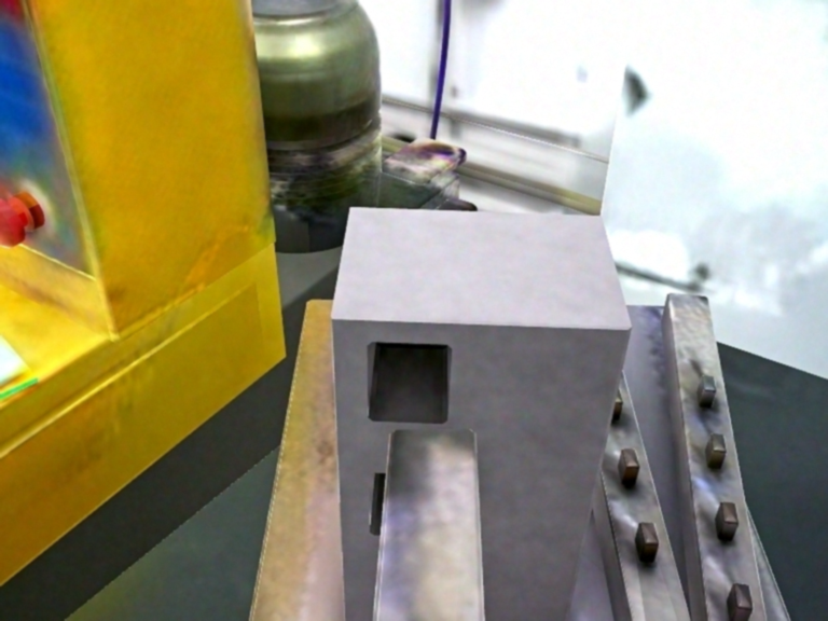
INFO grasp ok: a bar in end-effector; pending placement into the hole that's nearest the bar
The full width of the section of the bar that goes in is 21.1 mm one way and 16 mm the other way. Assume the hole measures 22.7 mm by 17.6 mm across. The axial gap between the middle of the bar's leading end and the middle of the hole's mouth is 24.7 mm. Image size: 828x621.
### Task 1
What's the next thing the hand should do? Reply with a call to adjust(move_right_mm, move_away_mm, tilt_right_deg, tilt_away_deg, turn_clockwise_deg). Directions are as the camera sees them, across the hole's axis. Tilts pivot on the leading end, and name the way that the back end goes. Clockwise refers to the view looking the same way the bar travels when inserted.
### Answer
adjust(-5.8, 0.5, 0, 7, 4)
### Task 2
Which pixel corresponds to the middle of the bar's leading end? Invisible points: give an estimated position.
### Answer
[434, 469]
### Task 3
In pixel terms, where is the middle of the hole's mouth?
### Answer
[408, 384]
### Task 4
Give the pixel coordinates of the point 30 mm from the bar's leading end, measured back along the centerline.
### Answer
[431, 592]
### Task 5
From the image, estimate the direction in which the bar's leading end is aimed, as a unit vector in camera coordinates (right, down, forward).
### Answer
[0.03, -0.50, 0.86]
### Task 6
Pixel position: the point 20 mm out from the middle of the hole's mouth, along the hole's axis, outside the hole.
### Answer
[404, 452]
